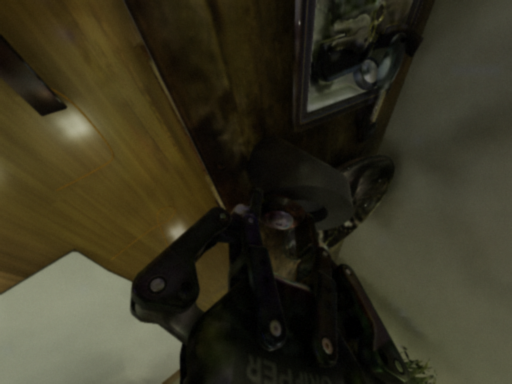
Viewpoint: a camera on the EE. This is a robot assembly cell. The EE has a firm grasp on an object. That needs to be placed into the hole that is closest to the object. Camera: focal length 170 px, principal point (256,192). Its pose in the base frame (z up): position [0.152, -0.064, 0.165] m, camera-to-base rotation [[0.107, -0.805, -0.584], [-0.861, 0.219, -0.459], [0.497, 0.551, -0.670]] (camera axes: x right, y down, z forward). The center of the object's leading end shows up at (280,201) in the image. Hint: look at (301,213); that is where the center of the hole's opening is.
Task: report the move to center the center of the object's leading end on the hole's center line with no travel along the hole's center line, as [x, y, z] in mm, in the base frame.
[-18.8, -24.5, 10.4]
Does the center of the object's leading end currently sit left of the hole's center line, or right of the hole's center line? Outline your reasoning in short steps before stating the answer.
Leading end at (280,201), hole at (301,213)
Gap along the axis ≈ 2.2 mm
Pushed straight in, it lands at (280,199)
Its miss has a component of 21.7 px left
Scale that way ≈ 1.0 px/mm
Offset = 21.7 / 1.0 = 21.7 mm
=> Left
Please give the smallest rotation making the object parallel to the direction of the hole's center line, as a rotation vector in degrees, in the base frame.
[3, 0, 2]
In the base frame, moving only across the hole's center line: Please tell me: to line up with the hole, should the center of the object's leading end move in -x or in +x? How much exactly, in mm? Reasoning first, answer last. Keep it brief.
Move right ≈ 21.6 mm, along [0.17, -0.73, 0.67]
Move away from the camera ≈ 24.3 mm, along [-0.92, -0.36, -0.16]
x: 21.6 × 0.17 + 24.3 × -0.92 = -18.7 mm
=> -x, 18.7 mm
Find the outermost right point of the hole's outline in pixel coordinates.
(327,215)
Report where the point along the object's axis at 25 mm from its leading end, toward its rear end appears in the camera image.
(275,224)
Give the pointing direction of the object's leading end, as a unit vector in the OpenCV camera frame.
[0.23, -0.80, 0.56]
